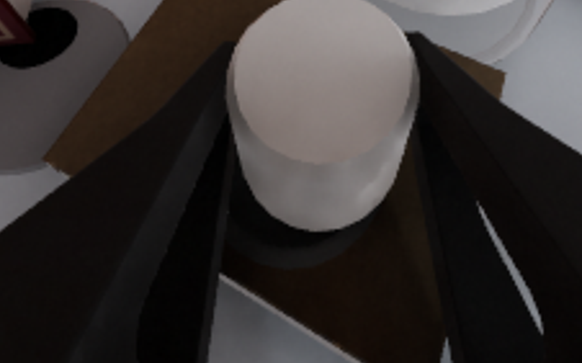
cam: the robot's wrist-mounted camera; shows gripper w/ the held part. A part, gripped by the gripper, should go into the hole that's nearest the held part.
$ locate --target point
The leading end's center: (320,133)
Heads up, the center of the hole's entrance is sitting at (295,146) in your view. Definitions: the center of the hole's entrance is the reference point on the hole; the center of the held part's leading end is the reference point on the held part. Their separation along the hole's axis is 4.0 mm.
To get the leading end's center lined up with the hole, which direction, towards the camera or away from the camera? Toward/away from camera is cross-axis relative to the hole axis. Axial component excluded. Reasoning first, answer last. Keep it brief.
Leading end at (320,133), hole at (295,146)
Gap along the axis ≈ 4.0 mm
Pushed straight in, it lands at (320,139)
Its miss has a component of 7.4 px away from the camera
Scale that way ≈ 4.67 px/mm
Offset = 7.4 / 4.67 = 1.6 mm
So: Towards
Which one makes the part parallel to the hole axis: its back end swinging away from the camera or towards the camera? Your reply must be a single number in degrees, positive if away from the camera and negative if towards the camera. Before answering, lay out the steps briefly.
Leading end at (320,133)
20 mm back along its center line: (321,91)
If it were straight, that would be at (322,98)
The difference has a component of 7.4 px away from the camera
At about 5.14 px/mm, that's 7.4 / 5.14 = 1.4 mm
Its back end leans asin(1.4 / 20) = 4° that way, so its leading end points towards the camera
So: -4
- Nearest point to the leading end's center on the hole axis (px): (295,140)
